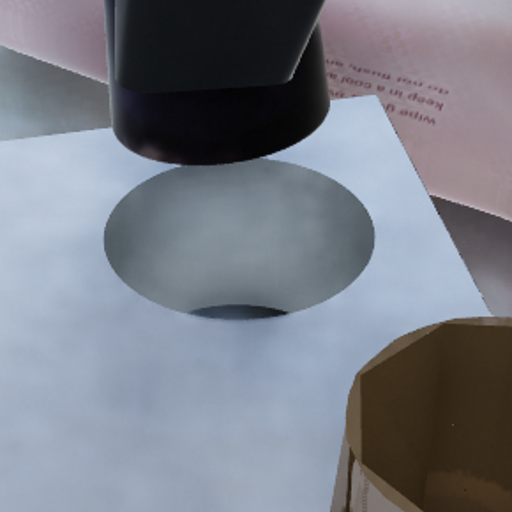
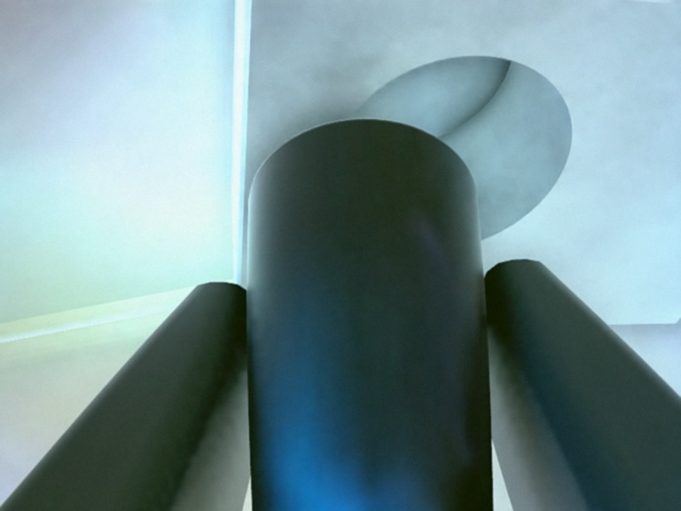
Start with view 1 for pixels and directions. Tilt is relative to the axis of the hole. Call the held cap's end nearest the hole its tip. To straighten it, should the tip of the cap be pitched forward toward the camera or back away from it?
The tip should be pitched back away from the camera.
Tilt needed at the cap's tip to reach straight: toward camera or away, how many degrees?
Away, 6°
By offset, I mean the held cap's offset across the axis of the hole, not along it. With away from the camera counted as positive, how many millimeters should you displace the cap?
-11.0 mm
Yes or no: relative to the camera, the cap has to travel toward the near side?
Yes
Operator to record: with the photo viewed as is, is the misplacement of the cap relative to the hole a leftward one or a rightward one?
Leftward
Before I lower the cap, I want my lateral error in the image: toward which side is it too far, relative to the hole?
The left.
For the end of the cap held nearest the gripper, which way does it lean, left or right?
left
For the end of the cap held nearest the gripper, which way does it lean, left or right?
left
